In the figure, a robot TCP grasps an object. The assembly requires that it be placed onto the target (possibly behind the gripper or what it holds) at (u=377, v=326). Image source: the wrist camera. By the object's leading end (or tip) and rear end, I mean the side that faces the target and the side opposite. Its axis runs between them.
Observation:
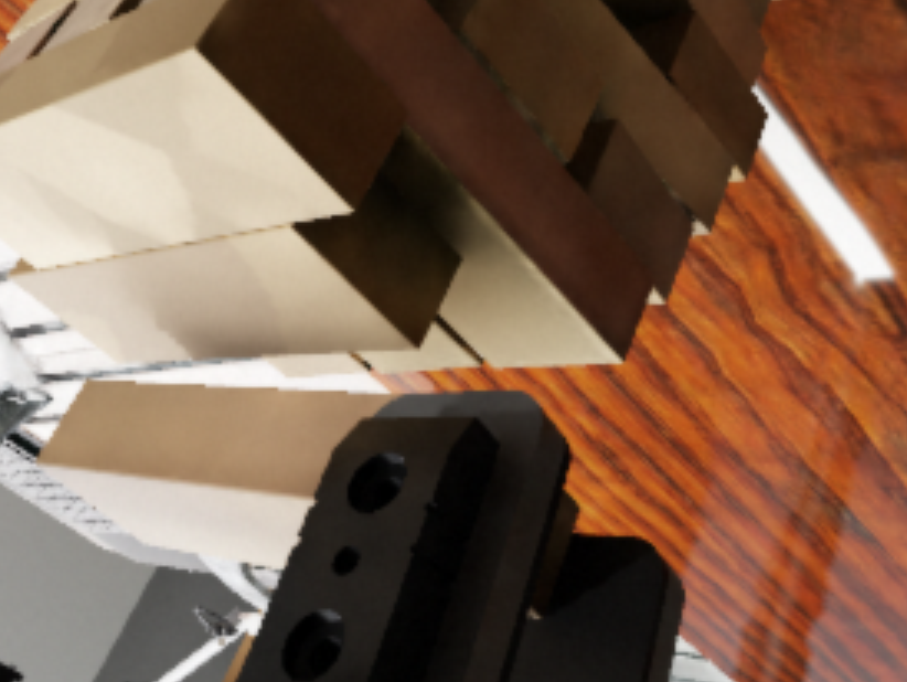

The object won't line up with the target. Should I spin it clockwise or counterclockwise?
Spin it 5° counterclockwise.
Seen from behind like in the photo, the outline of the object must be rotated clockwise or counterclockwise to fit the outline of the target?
counterclockwise
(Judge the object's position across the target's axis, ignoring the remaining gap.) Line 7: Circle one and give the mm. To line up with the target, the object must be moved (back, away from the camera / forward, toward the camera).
Back, away from the camera, 11.6 mm
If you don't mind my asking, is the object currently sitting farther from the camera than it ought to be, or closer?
closer
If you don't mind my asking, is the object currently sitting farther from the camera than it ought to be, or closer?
closer
